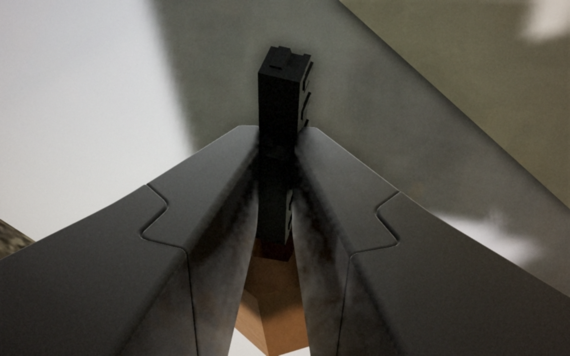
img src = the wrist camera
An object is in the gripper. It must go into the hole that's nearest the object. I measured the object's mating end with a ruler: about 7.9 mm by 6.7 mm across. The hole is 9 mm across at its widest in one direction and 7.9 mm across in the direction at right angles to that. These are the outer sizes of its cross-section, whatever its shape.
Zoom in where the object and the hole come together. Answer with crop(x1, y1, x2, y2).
crop(130, 130, 330, 330)
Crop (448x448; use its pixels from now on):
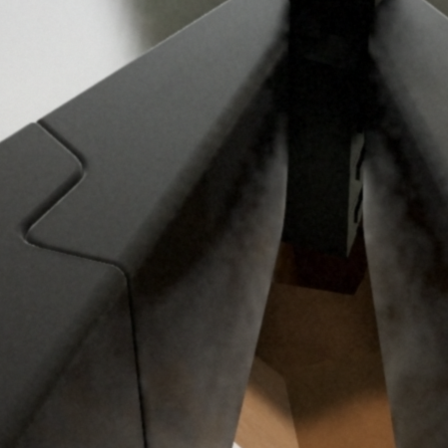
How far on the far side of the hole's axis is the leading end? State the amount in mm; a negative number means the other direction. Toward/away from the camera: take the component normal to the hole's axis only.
2.3
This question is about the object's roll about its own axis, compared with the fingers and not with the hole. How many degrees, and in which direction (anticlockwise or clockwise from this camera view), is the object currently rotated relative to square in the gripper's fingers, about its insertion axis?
16°, clockwise
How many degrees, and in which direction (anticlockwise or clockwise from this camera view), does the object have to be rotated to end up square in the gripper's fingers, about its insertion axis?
16°, anticlockwise
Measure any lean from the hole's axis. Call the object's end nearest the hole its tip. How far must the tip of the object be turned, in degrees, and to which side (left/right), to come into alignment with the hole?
5 degrees, right
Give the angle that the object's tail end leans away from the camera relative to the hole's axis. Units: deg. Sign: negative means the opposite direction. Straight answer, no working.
-6
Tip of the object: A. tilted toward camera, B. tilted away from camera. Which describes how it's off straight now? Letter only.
B
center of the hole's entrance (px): [321, 254]
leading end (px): [321, 222]
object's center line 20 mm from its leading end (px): [323, 92]
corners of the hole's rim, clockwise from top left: [287, 215], [378, 228], [358, 296], [264, 280]
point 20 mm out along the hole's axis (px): [300, 111]
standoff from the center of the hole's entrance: 1.8 mm
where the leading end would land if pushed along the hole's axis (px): [323, 234]
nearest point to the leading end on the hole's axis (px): [320, 242]
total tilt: 8°
